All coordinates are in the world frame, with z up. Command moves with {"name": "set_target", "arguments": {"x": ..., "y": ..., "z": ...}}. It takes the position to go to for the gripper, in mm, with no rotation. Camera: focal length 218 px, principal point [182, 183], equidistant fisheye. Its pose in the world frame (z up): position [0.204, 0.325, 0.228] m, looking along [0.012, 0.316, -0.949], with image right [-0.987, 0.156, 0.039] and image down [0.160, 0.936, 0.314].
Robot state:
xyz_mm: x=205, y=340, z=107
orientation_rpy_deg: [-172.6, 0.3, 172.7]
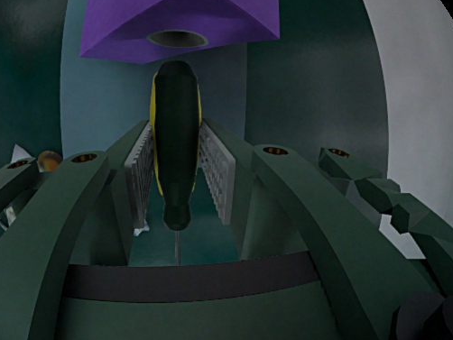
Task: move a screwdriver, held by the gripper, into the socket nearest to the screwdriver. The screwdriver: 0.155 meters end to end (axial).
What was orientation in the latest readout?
[-172.6, 0.3, 172.7]
